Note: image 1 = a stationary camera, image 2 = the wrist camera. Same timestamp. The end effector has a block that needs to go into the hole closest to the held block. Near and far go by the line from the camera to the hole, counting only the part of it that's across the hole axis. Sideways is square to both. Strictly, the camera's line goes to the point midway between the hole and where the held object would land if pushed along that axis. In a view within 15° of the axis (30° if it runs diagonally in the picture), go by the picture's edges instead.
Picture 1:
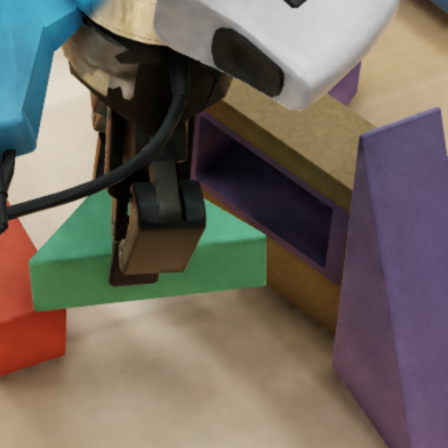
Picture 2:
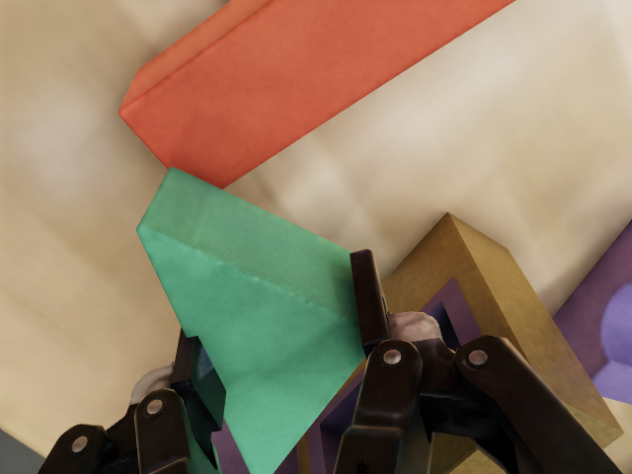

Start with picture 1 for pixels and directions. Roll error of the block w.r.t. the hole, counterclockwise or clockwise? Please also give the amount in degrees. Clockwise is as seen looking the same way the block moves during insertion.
clockwise, 0.3 deg

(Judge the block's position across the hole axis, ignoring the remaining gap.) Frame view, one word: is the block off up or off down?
up

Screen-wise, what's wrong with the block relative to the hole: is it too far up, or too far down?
It's too far up on the screen.

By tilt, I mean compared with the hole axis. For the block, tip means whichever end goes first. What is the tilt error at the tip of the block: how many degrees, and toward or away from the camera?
3.7° toward the camera

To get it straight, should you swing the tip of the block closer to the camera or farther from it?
farther

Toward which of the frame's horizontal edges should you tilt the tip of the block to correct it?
Toward the bottom edge

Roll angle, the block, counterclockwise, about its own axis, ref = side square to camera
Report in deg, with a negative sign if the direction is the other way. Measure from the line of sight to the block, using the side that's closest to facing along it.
23.3
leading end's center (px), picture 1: (197, 217)
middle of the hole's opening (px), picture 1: (262, 192)
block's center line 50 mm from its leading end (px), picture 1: (127, 296)
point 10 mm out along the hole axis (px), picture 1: (247, 204)
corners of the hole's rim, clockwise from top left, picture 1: (200, 115), (333, 208), (324, 269), (195, 176)
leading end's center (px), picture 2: (317, 376)
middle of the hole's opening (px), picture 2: (386, 406)
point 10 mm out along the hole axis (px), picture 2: (365, 397)
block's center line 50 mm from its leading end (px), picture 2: (174, 315)
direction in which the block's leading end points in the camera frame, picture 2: [0.87, 0.43, 0.23]
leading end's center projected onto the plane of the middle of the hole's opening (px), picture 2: (401, 412)
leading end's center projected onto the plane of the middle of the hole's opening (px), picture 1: (253, 173)
